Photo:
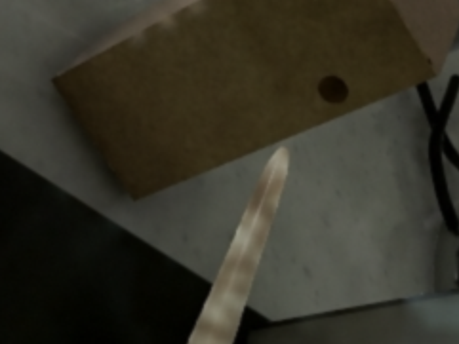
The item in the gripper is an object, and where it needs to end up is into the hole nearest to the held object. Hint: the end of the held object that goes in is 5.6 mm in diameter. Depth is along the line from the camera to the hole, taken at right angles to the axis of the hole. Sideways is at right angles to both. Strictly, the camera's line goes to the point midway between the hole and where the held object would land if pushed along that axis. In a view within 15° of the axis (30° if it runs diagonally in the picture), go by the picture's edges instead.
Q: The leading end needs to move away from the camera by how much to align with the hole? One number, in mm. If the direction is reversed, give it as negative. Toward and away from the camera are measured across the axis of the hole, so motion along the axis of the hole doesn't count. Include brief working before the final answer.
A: Leading end at x=283, y=151, hole at x=332, y=89
Gap along the axis ≈ 30.0 mm
Pushed straight in, it lands at x=319, y=94
Its miss has a component of 10.9 px away from the camera
Scale that way ≈ 3.08 px/mm
Offset = 10.9 / 3.08 = 3.5 mm
Answer: -3.5
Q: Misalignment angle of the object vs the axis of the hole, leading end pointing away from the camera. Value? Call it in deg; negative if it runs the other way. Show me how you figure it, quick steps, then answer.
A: Leading end at x=283, y=151
50 mm back along its center line: x=252, y=233
If it were straight, that would be at x=200, y=284
The difference has a component of 60.1 px towards the camera
At about 3.77 px/mm, that's 60.1 / 3.77 = 15.9 mm
Its tail end leans asin(15.9 / 50) = 19° that way, so its leading end points away from the camera
Answer: 19
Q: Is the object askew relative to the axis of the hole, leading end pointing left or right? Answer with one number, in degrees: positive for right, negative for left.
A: -4
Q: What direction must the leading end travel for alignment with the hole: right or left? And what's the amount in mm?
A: right, 2.6 mm
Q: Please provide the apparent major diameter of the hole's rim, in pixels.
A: 32 px
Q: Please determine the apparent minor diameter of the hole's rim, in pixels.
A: 27 px
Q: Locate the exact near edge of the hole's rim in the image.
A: x=340, y=78
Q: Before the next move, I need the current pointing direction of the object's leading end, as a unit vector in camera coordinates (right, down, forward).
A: [0.13, -0.15, 0.98]
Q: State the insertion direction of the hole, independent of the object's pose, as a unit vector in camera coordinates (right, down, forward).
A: [0.34, -0.38, 0.86]
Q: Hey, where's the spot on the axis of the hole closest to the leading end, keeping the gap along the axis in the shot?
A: x=298, y=147
